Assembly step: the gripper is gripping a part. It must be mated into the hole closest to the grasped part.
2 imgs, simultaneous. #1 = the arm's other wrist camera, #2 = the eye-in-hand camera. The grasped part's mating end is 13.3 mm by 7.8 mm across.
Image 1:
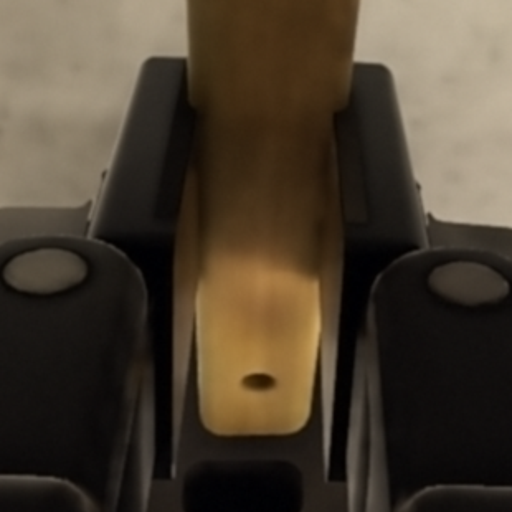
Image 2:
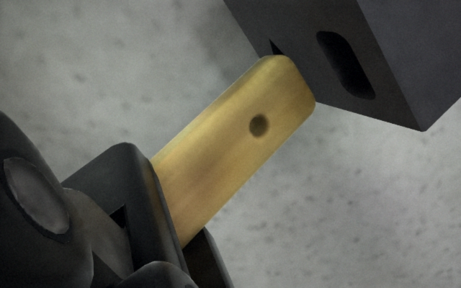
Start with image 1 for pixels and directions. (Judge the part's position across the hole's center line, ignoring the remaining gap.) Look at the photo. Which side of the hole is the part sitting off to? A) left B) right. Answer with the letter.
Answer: B
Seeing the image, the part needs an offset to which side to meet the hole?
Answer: The left
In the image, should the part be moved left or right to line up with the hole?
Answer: Left
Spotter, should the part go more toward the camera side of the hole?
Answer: Yes
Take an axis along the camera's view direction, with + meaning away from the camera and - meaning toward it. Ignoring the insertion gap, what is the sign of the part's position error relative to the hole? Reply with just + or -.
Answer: +
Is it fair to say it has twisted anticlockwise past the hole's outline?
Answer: Yes
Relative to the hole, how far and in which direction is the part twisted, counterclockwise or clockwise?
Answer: It's twisted 2.0° counterclockwise.
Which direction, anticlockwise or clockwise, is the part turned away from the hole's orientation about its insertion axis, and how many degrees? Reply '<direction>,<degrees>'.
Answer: anticlockwise,2.0
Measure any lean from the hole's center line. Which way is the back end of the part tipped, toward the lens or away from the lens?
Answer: Toward the lens
